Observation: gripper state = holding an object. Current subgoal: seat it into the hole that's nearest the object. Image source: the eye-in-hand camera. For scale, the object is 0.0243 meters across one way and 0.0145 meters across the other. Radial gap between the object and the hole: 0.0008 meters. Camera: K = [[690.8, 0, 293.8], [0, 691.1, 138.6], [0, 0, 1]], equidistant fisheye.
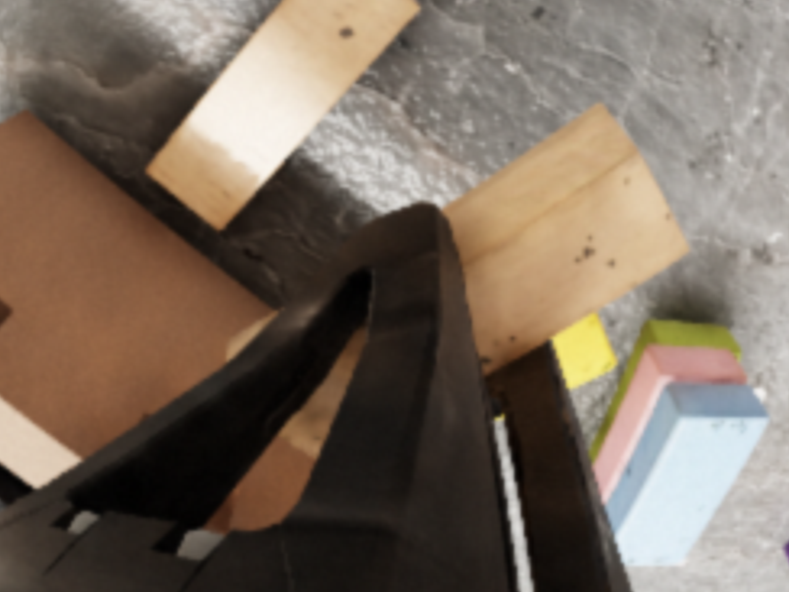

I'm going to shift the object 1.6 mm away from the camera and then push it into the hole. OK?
Not yet. That move goes the wrong way. Tilt the object's tail end 12° up in the image and 3° toward the camera, pivoting on its leading end. Twist it 16° clockwise, as seen from its tail end. Move the object 1.6 mm toward the camera. Then slide it straight in.
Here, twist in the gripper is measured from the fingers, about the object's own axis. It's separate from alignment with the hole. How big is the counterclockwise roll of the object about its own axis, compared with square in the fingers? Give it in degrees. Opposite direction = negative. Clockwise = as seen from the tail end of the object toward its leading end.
7
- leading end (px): (271, 401)
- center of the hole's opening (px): (184, 472)
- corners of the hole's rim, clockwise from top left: (144, 411), (242, 478), (226, 534), (118, 463)
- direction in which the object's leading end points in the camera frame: [-0.77, 0.56, 0.32]
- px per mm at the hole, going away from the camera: 3.4
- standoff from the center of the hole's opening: 27.5 mm
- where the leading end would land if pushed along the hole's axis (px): (189, 470)
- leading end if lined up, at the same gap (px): (266, 403)
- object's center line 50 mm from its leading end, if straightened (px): (472, 217)
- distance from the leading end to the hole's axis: 1.6 mm
